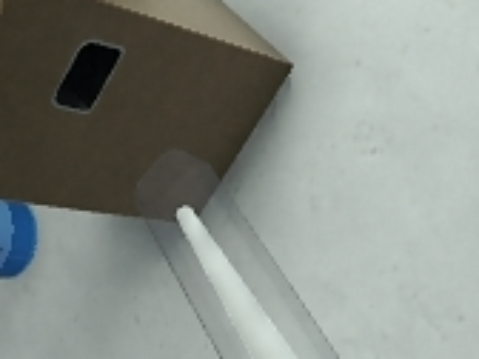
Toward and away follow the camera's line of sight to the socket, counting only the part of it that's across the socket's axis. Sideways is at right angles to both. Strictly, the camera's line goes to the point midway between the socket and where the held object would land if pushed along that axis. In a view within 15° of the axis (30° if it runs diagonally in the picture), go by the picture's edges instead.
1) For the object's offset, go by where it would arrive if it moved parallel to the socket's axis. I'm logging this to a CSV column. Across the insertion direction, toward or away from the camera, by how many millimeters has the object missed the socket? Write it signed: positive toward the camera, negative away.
-9.5
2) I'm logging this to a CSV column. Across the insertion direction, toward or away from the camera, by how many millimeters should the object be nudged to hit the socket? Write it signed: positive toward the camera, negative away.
9.5
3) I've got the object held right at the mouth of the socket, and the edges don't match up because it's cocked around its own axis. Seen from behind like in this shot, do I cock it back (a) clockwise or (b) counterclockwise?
b
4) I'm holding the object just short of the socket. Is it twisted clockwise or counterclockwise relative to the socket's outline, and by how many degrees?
Clockwise, 10 degrees.
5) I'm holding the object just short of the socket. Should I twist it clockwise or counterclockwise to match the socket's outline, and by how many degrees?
Counterclockwise, 10 degrees.
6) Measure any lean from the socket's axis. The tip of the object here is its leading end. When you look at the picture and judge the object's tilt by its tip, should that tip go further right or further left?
The tip should go further left.
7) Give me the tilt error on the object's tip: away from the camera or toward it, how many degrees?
Away from the camera, 9°
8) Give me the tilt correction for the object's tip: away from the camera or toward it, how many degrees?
Toward the camera, 9°
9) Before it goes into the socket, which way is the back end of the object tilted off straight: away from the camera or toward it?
The back end is tilted 9° toward the camera.
